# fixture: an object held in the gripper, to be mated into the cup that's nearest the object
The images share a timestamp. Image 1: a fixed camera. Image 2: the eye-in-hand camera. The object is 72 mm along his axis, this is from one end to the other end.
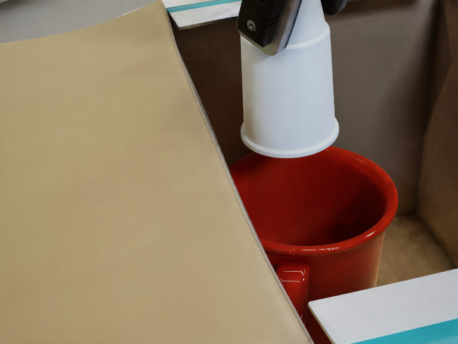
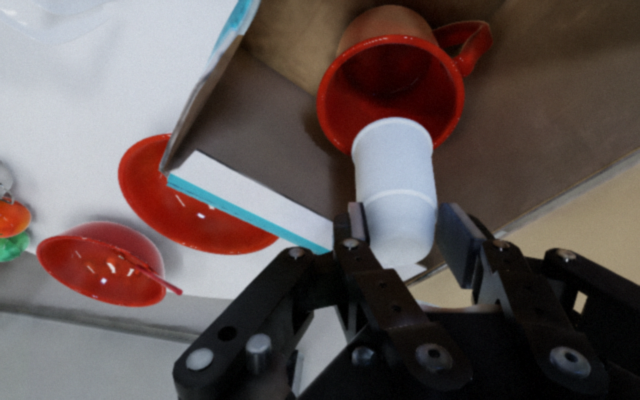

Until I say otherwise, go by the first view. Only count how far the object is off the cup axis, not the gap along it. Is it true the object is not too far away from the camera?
No

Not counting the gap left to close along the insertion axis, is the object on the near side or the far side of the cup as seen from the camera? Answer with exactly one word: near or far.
far

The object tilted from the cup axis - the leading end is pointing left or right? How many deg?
right, 2°

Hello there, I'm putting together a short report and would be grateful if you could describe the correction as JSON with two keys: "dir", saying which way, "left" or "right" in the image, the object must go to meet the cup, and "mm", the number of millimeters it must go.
{"dir": "right", "mm": 6.7}

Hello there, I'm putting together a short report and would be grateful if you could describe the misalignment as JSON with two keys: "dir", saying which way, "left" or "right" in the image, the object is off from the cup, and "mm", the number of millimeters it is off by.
{"dir": "left", "mm": 6.7}
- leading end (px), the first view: [289, 133]
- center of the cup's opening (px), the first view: [303, 191]
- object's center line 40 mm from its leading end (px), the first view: [286, 55]
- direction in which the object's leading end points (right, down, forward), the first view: [0.08, 0.83, 0.56]
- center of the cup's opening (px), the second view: [388, 109]
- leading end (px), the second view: [391, 149]
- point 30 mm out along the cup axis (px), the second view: [389, 138]
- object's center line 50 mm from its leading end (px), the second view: [396, 214]
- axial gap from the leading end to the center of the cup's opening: 30.9 mm
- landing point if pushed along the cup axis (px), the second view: [389, 119]
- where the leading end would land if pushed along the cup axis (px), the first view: [289, 188]

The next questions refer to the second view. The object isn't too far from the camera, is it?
Yes, it is.

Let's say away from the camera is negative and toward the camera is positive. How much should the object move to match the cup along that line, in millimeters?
+7.2 mm
